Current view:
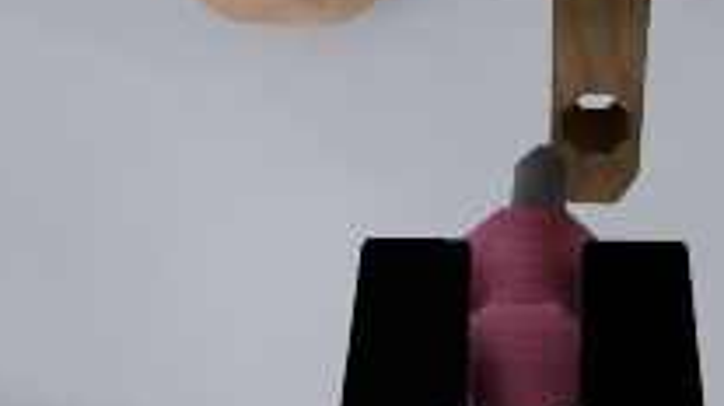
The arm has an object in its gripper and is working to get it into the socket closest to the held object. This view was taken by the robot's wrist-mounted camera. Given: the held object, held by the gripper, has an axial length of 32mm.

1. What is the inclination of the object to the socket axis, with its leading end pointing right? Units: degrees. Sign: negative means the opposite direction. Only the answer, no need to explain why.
+1
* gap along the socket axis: 1.2 mm
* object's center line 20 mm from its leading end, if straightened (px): x=538, y=276
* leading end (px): x=543, y=152
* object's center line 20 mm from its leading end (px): x=532, y=274
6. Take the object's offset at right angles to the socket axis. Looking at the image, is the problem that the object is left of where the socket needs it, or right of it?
It's left of it.
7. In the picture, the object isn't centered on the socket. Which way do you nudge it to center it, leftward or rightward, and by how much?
Rightward, 5.2 mm
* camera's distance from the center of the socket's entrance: 11.8 cm
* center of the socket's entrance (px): x=596, y=123
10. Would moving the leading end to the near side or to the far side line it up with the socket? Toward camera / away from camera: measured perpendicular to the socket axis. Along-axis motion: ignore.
near side
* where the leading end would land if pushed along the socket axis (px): x=543, y=146
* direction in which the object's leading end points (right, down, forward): [0.01, -0.57, 0.82]
